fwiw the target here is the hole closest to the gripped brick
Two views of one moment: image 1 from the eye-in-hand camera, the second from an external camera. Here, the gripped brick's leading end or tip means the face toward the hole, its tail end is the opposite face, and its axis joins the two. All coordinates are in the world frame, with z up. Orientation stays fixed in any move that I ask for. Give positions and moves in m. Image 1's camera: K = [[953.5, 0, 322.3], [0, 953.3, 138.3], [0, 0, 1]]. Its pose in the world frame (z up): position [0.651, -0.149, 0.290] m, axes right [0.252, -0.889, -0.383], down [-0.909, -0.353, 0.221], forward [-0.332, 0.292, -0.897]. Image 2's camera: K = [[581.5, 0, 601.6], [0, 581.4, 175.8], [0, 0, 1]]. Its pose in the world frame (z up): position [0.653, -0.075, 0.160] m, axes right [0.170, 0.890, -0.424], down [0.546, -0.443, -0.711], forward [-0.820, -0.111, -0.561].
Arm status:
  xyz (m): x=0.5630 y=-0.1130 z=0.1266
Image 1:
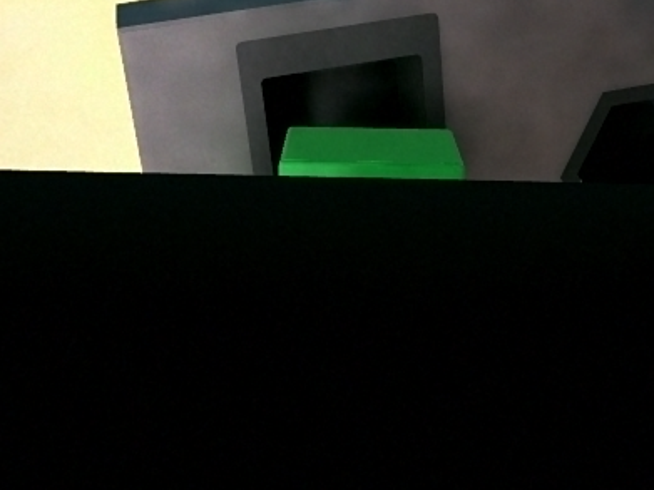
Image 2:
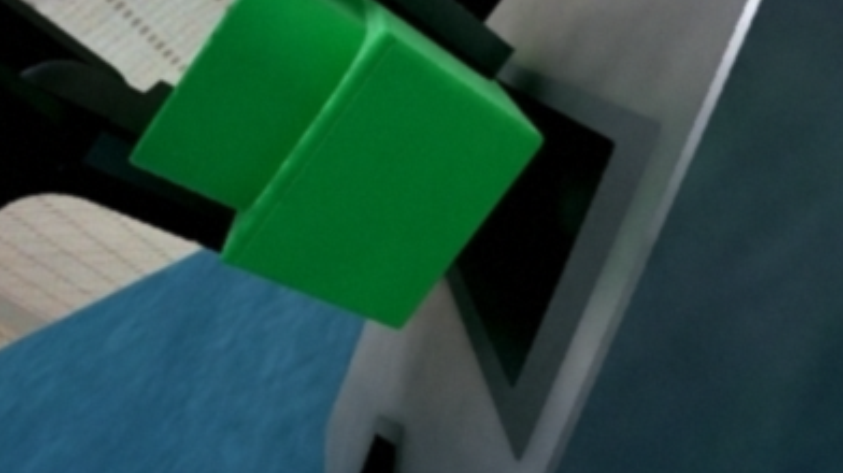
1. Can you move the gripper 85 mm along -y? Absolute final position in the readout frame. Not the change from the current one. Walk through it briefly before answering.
Now at x=0.5630 y=-0.1130 z=0.1266
Move by x=0.0000 y=-0.0850 z=0.0000
x: 0.5630 + 0.0000 = 0.5630
y: -0.1130 - 0.0850 = -0.1980
z: 0.1266 + 0.0000 = 0.1266
Answer: x=0.5630 y=-0.1980 z=0.1266

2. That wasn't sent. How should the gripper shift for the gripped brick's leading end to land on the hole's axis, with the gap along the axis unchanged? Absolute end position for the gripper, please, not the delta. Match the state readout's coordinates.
x=0.5730 y=-0.1108 z=0.1271
